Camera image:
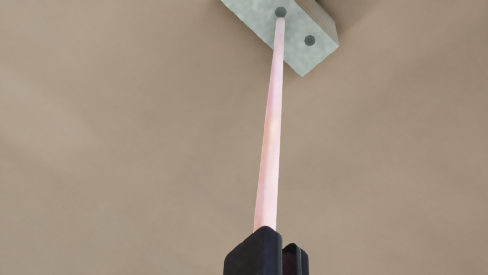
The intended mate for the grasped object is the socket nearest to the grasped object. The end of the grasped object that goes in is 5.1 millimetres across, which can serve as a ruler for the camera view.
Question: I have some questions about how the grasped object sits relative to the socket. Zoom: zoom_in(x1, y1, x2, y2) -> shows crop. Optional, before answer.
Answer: zoom_in(250, 0, 350, 100)
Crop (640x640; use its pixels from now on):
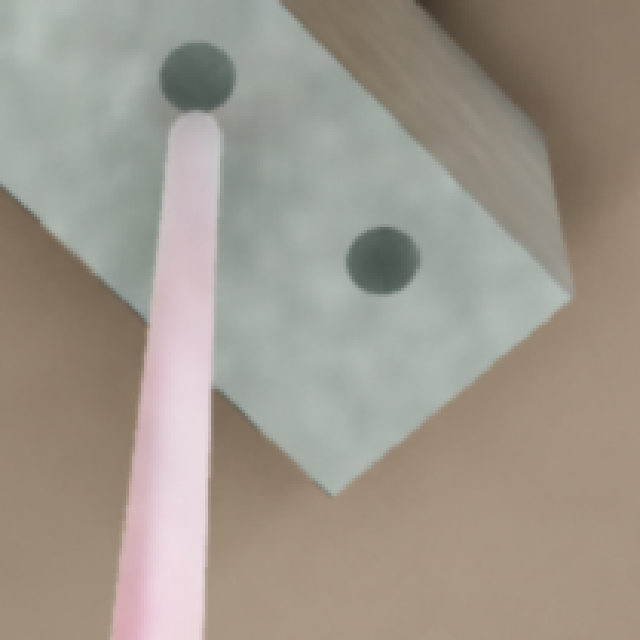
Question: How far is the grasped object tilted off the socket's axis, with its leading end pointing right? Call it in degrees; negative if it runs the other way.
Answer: 1
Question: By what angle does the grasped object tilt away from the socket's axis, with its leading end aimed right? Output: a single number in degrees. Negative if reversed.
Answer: 1
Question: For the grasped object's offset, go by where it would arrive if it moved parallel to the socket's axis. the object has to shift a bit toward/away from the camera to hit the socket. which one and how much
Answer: toward, 4 mm
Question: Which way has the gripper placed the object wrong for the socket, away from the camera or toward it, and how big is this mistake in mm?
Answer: Away from the camera, 4 mm.
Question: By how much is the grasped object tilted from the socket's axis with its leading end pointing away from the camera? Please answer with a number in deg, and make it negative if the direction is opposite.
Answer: -1
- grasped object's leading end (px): (196, 128)
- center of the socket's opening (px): (197, 78)
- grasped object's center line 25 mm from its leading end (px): (187, 245)
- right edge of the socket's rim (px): (235, 78)
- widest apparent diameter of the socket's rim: 76 px
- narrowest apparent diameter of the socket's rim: 72 px
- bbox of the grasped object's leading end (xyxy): [172, 105, 220, 151]
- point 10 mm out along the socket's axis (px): (196, 119)
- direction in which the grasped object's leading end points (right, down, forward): [0.09, -0.58, 0.81]
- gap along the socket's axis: 1 mm
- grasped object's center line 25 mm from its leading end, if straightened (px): (194, 238)
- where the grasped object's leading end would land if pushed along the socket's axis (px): (196, 124)
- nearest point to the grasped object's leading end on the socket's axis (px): (197, 82)
